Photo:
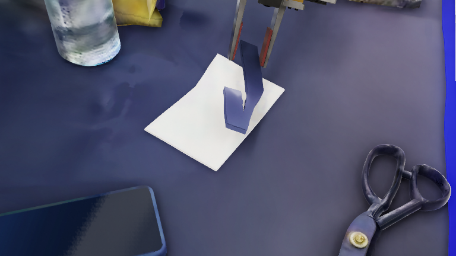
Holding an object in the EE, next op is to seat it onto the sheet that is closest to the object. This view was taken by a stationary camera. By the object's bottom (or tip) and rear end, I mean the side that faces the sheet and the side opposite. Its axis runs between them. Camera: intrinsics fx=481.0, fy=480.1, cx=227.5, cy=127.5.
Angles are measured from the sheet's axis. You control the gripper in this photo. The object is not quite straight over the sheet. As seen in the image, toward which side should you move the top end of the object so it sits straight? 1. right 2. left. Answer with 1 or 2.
2
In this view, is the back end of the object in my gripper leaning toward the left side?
No
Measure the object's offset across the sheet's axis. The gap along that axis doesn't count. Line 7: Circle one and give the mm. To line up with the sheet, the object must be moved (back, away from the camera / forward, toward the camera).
Back, away from the camera, 6.0 mm
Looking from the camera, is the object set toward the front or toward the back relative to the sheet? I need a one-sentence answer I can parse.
It is set toward the front.
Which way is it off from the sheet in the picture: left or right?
Right
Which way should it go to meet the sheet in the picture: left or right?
Left
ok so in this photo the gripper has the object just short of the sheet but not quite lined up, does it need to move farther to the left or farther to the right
farther to the left
